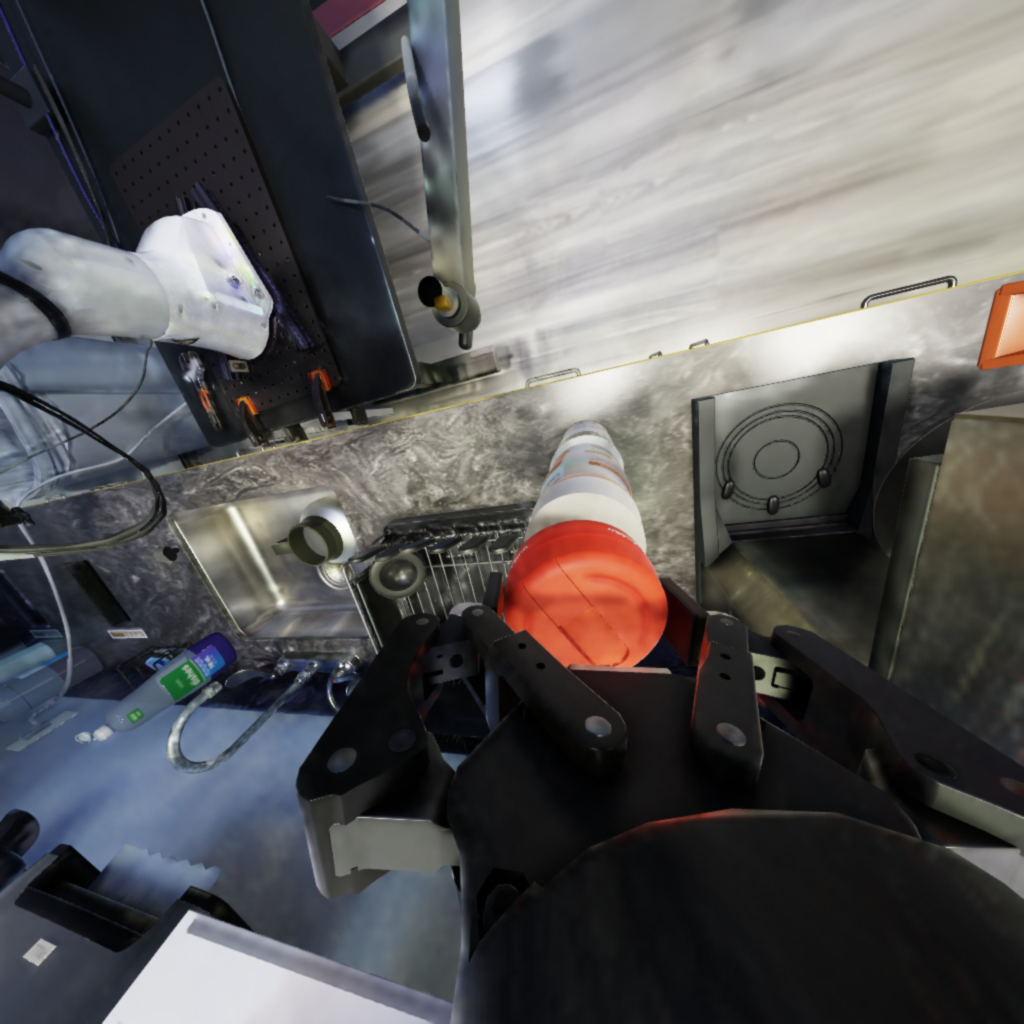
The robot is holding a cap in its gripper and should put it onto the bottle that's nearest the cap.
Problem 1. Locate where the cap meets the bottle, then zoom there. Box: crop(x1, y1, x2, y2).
crop(440, 410, 700, 670)
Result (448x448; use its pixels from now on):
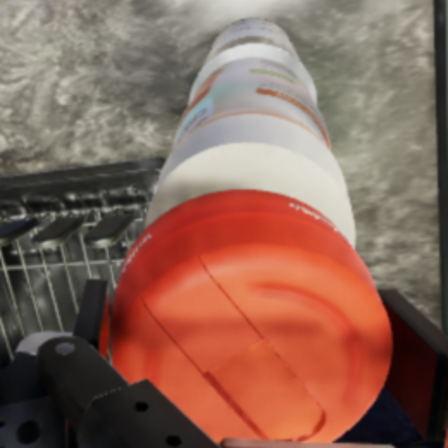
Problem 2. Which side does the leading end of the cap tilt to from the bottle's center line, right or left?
left
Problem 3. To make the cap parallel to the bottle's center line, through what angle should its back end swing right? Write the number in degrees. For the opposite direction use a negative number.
-10
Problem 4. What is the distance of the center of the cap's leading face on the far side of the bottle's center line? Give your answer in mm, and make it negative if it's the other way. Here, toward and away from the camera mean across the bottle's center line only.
+12.8
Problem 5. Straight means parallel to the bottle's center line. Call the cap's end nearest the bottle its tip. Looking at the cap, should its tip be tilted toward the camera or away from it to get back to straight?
away
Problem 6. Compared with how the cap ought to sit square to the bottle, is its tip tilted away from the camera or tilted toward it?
Toward it
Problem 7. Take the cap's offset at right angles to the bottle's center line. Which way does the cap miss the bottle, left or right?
left
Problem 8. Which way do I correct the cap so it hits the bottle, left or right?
right
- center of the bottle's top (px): (244, 244)
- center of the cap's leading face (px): (233, 299)
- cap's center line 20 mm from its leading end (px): (244, 344)
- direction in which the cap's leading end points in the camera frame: [0.03, -0.41, 0.91]
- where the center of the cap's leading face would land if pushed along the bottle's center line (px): (234, 278)
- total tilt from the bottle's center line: 11 deg
